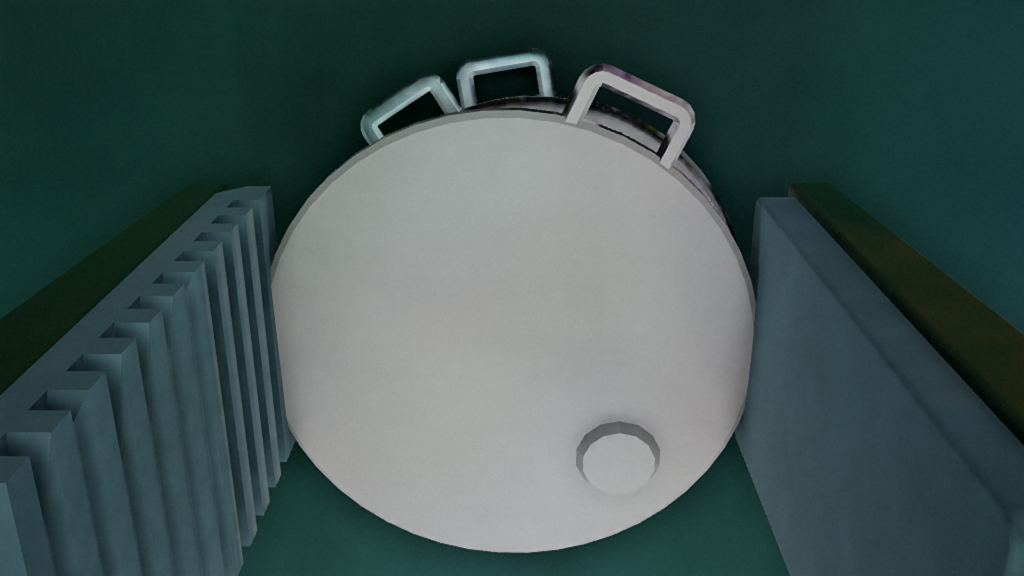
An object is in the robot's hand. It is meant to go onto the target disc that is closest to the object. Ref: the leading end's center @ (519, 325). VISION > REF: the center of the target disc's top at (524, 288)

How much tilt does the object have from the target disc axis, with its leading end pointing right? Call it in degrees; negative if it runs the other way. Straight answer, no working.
1
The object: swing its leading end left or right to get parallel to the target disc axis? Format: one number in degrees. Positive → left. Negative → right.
1
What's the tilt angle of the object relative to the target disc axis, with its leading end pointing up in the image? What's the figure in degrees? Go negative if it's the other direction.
11
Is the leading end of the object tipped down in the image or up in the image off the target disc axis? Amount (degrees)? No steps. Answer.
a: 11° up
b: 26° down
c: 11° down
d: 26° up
a
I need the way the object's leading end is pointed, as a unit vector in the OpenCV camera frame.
[0.04, -0.41, 0.91]
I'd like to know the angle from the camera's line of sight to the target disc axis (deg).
13
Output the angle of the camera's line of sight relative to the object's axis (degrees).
26
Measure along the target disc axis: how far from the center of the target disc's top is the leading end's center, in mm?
Can't tell exactly from nearly end-on: about 13 to 24 mm. A side view would help.
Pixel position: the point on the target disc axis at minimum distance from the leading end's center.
(522, 327)
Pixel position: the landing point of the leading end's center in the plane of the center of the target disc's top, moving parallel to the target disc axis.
(521, 286)
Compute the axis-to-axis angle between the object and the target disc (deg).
11
